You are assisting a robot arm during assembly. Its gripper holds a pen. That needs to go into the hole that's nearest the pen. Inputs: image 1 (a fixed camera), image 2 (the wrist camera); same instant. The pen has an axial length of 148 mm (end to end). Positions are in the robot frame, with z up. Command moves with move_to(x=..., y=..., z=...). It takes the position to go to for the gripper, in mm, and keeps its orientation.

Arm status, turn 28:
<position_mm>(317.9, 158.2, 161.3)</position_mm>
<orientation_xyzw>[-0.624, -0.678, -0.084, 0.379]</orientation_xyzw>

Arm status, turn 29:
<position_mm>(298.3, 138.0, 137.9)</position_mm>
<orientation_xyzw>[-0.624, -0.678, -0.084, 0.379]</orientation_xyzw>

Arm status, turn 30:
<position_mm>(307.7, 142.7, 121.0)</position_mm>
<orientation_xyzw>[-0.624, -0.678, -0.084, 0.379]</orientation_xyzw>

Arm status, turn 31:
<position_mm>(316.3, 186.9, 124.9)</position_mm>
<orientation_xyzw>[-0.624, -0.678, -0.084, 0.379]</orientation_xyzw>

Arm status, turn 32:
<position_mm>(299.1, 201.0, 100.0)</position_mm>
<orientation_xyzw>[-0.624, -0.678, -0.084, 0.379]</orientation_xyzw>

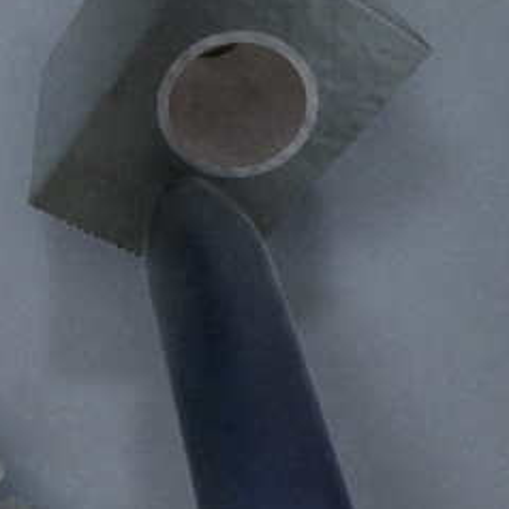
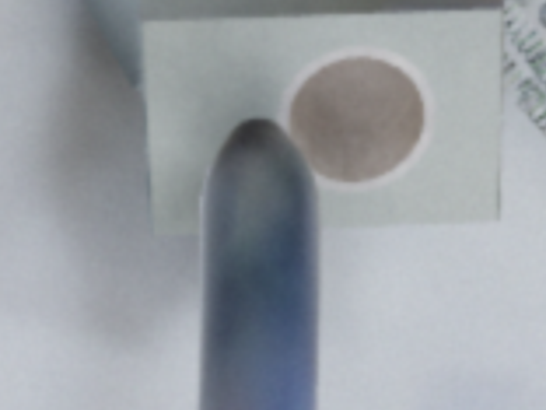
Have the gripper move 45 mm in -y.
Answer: move_to(x=299.1, y=156.0, z=100.0)
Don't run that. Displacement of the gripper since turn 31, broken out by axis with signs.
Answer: (-17.2, 14.1, -24.9)
